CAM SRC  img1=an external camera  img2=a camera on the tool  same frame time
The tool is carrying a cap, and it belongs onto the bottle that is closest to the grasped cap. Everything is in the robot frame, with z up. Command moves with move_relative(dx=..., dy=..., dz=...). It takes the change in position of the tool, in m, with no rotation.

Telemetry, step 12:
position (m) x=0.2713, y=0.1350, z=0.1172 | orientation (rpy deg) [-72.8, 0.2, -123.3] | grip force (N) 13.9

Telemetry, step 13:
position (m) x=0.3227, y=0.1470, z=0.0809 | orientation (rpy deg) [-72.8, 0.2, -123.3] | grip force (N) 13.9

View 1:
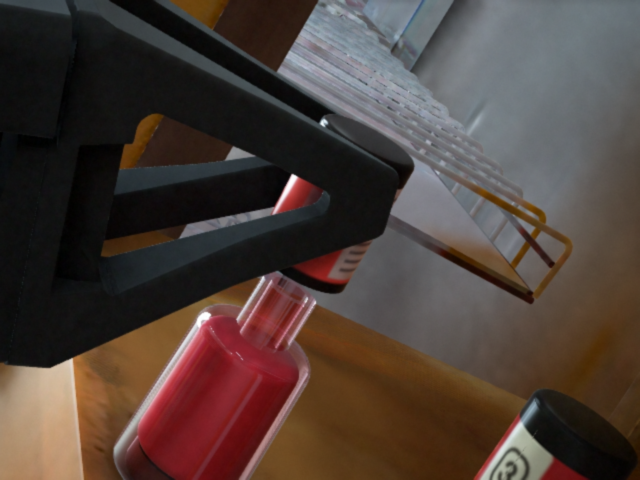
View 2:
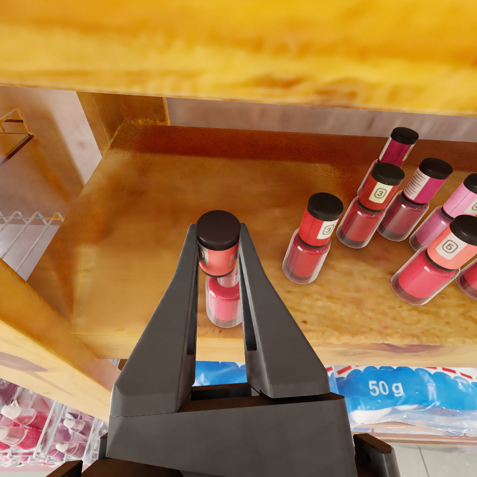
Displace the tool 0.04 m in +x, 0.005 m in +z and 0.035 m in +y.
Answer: move_relative(dx=0.0400, dy=0.0350, dz=0.0050)
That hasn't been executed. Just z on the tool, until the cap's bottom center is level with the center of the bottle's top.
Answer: move_relative(dx=0.0000, dy=0.0000, dz=-0.0037)
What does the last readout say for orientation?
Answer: [-72.8, 0.2, -123.3]
